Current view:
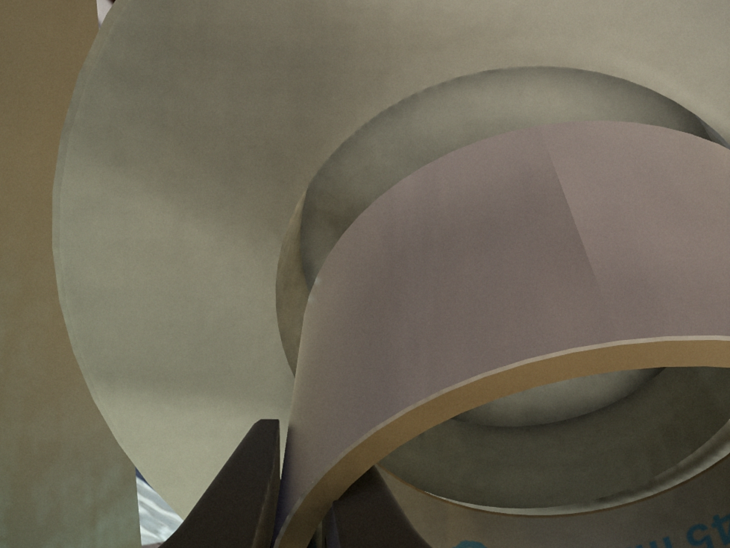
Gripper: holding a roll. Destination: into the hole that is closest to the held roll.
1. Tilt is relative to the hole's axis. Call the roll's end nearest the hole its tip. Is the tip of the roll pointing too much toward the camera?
Yes
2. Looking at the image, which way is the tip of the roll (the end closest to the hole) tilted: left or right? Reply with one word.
left
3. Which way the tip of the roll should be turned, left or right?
It should be turned to the right.
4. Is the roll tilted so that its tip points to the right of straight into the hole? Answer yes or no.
no
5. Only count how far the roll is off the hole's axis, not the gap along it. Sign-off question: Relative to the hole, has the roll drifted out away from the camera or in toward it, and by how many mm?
Out away from the camera, 3.7 mm
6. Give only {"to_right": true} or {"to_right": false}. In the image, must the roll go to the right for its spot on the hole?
{"to_right": false}
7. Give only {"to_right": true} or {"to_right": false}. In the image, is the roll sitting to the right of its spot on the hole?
{"to_right": true}
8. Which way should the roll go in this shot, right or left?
It should go left.
